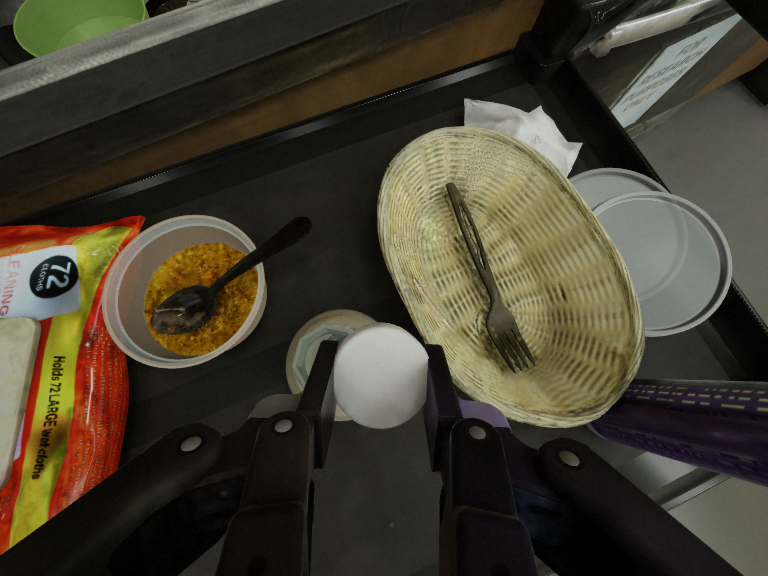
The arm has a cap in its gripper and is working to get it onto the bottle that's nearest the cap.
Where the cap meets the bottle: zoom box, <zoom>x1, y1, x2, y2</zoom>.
<zoom>250, 210, 580, 540</zoom>
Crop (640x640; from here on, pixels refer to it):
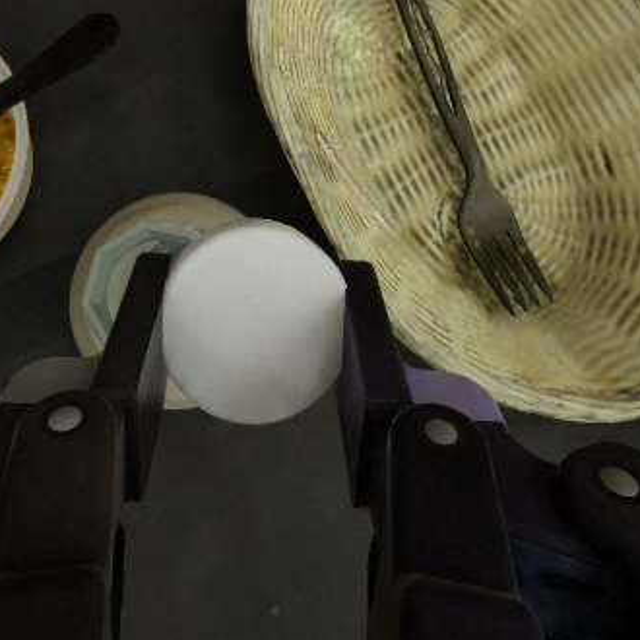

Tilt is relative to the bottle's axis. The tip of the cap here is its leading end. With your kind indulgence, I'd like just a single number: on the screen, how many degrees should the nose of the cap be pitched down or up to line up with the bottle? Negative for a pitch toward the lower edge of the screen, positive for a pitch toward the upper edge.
-12.6°

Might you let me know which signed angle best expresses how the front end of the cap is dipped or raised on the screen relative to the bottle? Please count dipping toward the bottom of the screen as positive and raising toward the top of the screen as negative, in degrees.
-12.6°

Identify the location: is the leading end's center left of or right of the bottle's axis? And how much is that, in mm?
right, 20 mm

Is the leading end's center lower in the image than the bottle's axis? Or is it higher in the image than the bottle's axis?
lower

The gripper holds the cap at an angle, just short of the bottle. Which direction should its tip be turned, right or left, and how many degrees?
Right, 3.6 degrees
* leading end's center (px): (252, 307)
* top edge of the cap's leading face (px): (253, 217)
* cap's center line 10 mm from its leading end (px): (255, 319)
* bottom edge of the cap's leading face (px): (250, 397)
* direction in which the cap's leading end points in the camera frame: [-0.07, 0.04, 1.00]
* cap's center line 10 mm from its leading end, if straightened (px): (251, 306)
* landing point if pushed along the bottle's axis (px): (252, 307)
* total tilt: 13.2 deg
